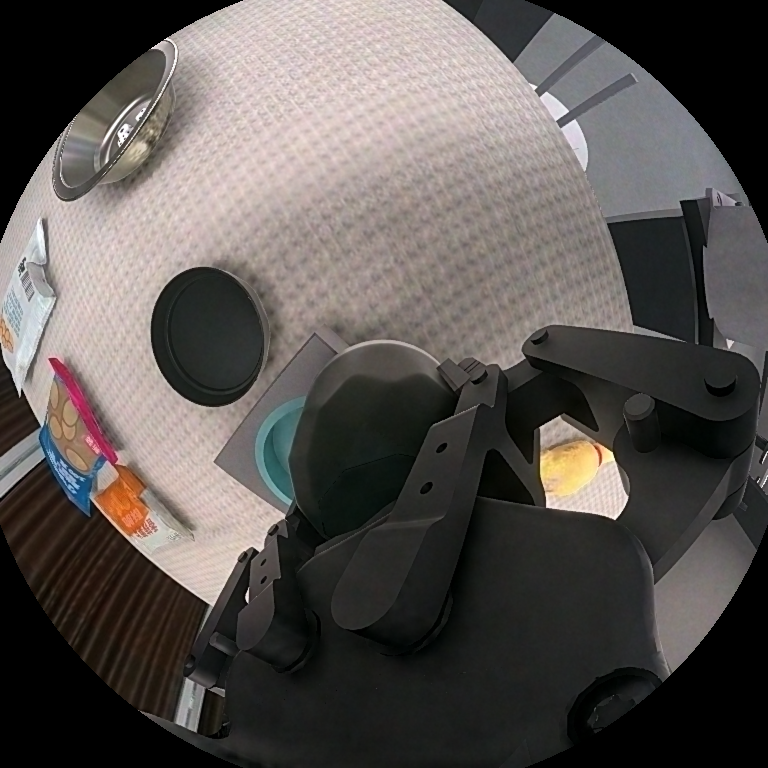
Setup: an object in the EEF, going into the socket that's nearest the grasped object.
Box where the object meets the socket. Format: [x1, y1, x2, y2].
[180, 230, 600, 650]
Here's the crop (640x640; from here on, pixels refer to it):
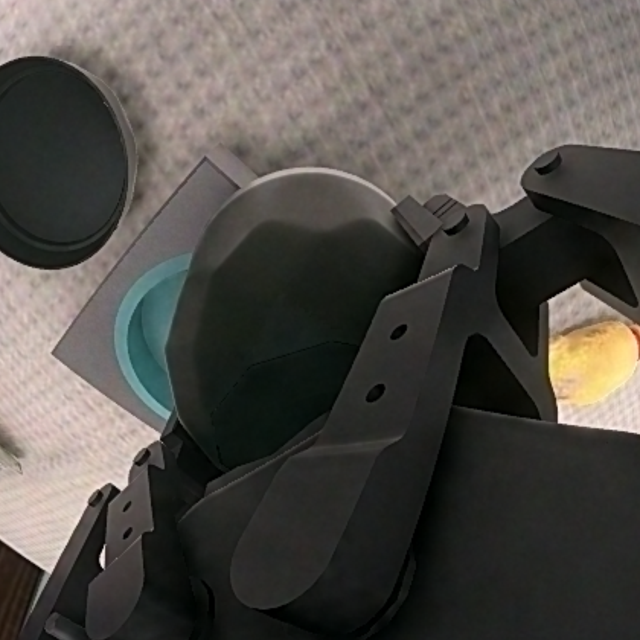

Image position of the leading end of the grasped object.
(308, 283)

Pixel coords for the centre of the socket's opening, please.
(227, 360)

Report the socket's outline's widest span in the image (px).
206

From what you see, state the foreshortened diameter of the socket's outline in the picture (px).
164

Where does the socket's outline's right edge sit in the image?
(331, 369)

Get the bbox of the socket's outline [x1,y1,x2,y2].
[127, 265, 331, 432]

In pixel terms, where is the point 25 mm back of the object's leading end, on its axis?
(314, 326)

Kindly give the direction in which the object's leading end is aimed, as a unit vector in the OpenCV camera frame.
[-0.06, -0.36, 0.93]

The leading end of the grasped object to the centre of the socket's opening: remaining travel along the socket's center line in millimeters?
3.8 mm

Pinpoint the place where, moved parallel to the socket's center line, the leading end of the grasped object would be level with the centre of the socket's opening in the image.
(308, 278)

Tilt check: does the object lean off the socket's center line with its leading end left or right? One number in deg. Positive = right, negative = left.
-1

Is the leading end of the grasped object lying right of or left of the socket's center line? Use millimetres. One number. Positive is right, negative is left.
25.7

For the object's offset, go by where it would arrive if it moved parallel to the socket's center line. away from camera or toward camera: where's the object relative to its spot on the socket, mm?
toward camera, 37.3 mm

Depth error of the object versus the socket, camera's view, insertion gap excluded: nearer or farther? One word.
nearer
